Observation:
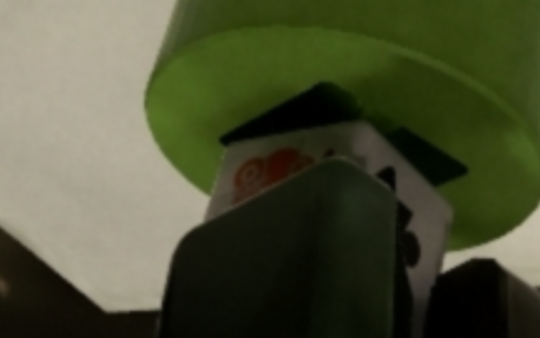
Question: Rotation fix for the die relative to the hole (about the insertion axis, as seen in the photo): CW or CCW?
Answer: CCW
